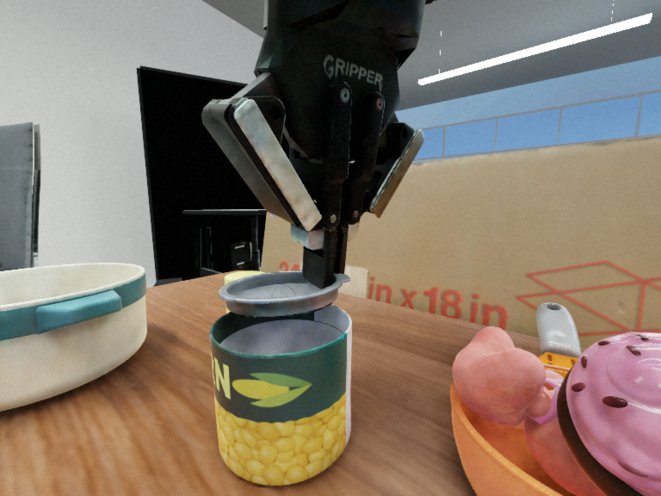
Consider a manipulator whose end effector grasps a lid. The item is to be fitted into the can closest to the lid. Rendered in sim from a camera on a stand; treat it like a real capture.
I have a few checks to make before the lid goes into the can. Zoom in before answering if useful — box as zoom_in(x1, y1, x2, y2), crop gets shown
zoom_in(140, 180, 370, 410)
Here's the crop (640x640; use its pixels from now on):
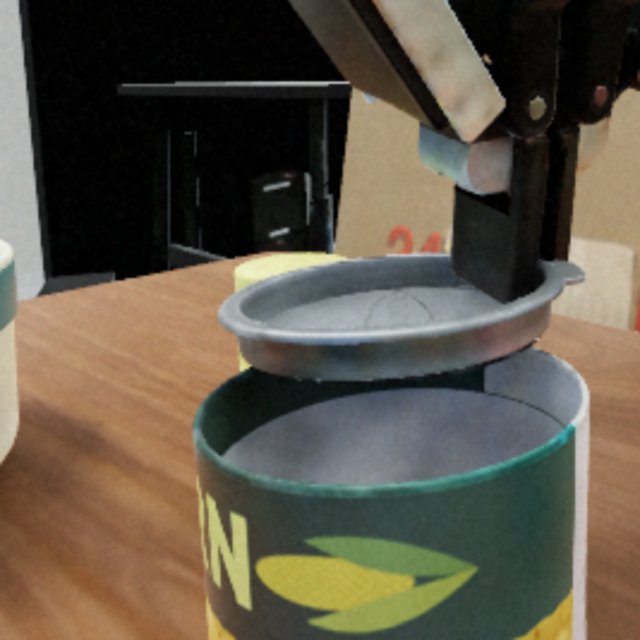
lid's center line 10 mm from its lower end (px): (397, 281)
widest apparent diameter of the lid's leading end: 310 px
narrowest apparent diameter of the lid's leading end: 93 px
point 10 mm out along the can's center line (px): (397, 336)
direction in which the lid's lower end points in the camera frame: [0.03, 0.99, 0.13]
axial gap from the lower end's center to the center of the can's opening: 3 mm
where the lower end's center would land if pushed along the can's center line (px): (400, 345)
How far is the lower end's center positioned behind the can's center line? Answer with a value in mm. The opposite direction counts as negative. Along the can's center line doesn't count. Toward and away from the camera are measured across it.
24
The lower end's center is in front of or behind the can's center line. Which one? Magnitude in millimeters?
behind, 24 mm
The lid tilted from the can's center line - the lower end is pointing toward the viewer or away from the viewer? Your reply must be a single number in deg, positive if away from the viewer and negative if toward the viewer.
-1
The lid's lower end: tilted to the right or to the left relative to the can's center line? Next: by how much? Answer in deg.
right, 1°
